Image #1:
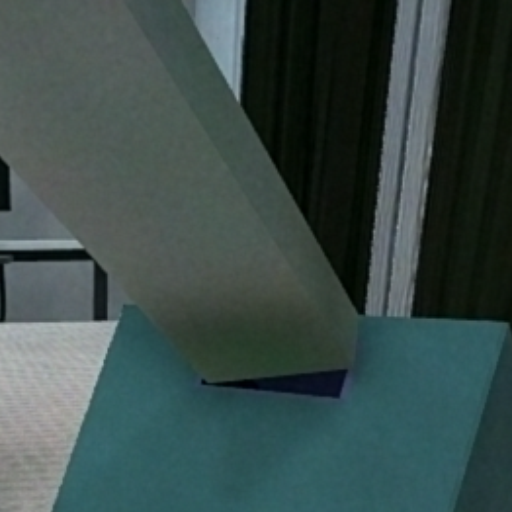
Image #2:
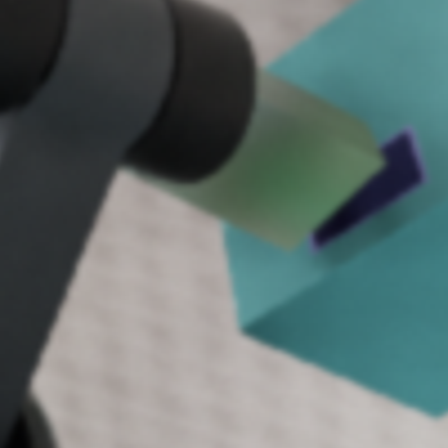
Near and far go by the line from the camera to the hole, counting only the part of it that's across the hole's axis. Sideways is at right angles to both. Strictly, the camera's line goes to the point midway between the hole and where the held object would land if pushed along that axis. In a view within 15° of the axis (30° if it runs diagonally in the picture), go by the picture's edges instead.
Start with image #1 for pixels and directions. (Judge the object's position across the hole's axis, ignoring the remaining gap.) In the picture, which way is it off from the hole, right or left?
right

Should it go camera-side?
No.

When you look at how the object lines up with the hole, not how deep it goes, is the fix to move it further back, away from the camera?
Yes

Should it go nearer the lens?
No

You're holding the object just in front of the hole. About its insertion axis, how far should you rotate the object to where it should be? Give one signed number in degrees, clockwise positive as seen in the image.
+11°

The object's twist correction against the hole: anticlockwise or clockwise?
The twist correction is clockwise.

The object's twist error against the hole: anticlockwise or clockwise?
The twist error is anticlockwise.
